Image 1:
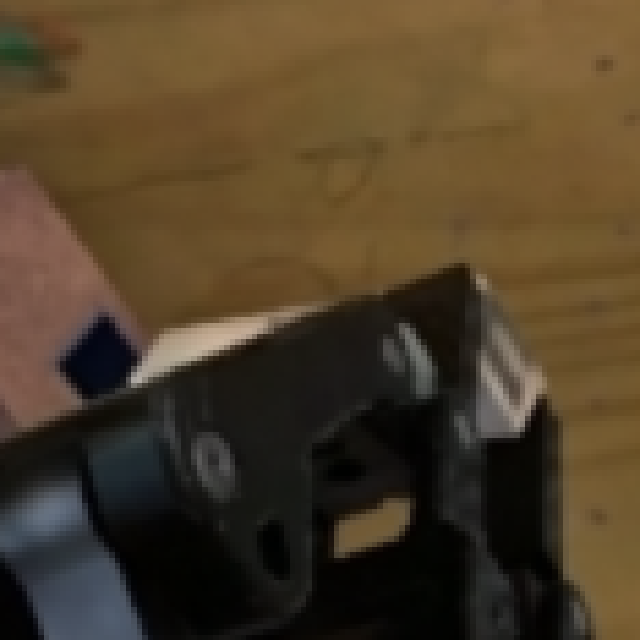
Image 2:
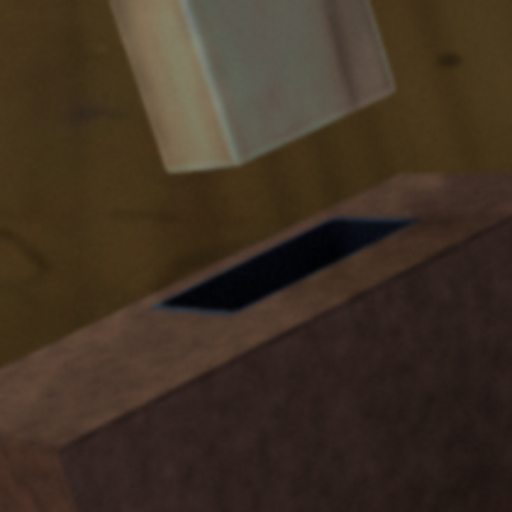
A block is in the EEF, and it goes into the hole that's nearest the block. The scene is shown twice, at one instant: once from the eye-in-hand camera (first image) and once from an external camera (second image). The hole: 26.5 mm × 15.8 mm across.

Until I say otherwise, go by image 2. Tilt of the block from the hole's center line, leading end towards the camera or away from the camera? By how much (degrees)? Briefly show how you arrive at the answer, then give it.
If it were straight, the block would be seen about 79° from end-on
It's seen about 81° from end-on
Its back end leans 81 - 79 = 2° away from the camera, so its leading end points towards the camera
Final answer: 2 degrees towards
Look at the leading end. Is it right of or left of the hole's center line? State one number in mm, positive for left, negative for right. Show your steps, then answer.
Leading end at (282, 133), hole at (285, 263)
Gap along the axis ≈ 13.9 mm
Pushed straight in, it lands at (316, 247)
Its miss has a component of 34.5 px right
Scale that way ≈ 8.7 px/mm
Offset = 34.5 / 8.7 = 4.0 mm
Final answer: -4.0
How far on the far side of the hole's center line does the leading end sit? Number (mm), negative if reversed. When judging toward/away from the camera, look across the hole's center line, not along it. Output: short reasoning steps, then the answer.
Image 2: leading end at (282, 133), hole at (285, 263)
Image 1: leading end at (180, 400), hole at (119, 387)
Let g be the gap along the axis, d the offset away from image 2's camera, and s the offset to the right in image 2
s ≈ 4.0 mm
In image 2 it looks 14.2 mm out along the axis: 0.97 g + 0.24 d = 14.2
In image 1 it looks 11.4 mm out along the axis: 0.63 g + 0.77 d + 0.06 s = 11.4
Solving: g = 13.9 mm, d = 3.2 mm
Final answer: 3.2
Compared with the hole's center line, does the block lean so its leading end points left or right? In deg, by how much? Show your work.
Leading end at (282, 133)
10 mm back along its center line: (255, 50)
If it were straight, that would be at (257, 50)
The difference has a component of 1.7 px left
At about 8.9 px/mm, that's 1.7 / 8.9 = 0.2 mm
Its back end leans asin(0.2 / 10) = 1° that way, so its leading end points right
Final answer: 1 degree right
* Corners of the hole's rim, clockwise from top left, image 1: (105, 312), (175, 408), (133, 463), (57, 365)
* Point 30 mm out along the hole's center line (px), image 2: (209, 12)
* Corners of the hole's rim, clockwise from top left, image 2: (157, 305), (330, 220), (413, 222), (235, 311)
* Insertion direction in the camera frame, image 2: [0.30, 0.90, 0.31]
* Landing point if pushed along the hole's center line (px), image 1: (133, 404)
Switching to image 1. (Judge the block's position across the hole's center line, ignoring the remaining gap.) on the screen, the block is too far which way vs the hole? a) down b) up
a
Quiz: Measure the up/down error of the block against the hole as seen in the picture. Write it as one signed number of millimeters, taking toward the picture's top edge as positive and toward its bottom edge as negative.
-3.7 mm
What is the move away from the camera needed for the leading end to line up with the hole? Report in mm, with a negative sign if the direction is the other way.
-3.3
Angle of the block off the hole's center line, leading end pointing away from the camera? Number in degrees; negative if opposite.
-2
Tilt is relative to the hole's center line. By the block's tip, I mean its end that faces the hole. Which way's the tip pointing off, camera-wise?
Toward the camera.
